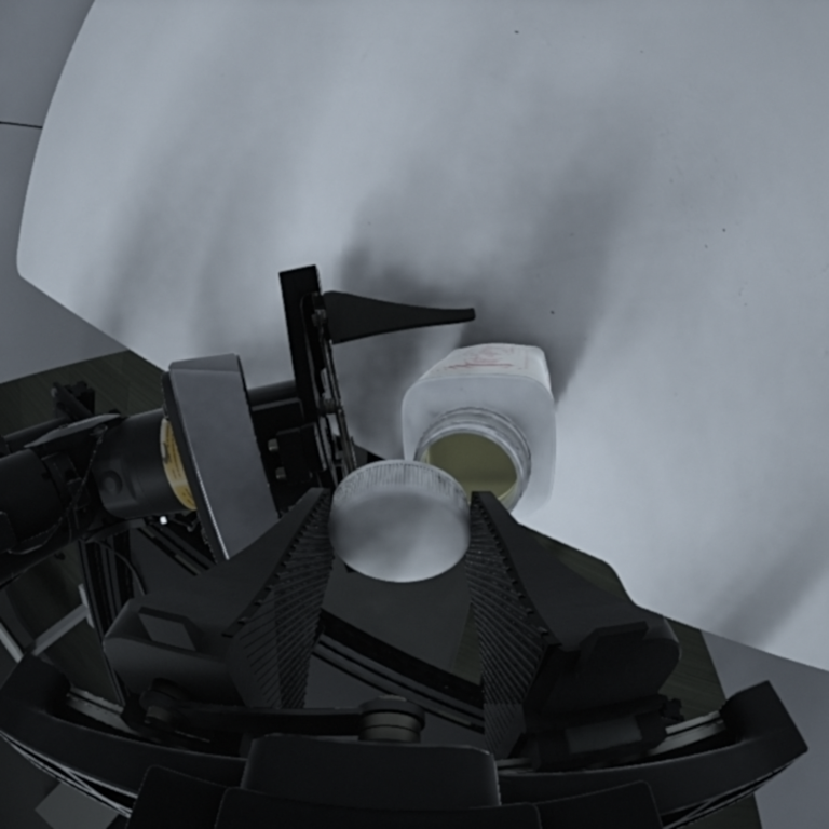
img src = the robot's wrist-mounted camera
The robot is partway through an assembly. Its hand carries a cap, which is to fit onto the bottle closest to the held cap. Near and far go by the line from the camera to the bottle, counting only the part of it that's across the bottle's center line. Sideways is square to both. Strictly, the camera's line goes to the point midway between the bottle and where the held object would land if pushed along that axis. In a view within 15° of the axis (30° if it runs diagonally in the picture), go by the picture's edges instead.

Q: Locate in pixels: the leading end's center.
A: (400, 512)
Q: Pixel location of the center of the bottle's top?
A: (466, 482)
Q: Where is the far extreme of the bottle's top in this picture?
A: (443, 524)
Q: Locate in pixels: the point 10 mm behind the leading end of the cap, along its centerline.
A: (399, 538)
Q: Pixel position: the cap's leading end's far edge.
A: (378, 552)
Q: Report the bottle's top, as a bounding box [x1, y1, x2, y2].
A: [411, 428, 522, 530]
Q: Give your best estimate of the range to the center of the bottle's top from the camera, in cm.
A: 13.1 cm
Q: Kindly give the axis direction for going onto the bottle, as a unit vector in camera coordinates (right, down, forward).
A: [0.27, -0.27, 0.92]
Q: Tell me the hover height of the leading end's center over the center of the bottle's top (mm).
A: 16.3
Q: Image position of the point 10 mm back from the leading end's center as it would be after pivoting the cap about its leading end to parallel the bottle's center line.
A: (389, 530)
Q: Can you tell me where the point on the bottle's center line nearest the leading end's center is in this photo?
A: (456, 507)
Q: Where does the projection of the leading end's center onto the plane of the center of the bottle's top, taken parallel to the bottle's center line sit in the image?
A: (415, 488)
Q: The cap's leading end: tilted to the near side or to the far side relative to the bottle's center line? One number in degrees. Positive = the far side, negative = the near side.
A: -8
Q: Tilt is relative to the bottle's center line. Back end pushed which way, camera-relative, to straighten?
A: Toward the camera.
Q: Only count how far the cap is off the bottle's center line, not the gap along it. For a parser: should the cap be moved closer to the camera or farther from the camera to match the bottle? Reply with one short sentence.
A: It should be moved closer to the camera.
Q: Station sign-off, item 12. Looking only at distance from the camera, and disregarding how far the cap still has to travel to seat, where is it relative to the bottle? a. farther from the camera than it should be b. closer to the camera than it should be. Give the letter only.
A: a
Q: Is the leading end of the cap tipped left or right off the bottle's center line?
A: left
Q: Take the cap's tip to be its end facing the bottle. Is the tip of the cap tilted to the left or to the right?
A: The tip is tilted to the left.
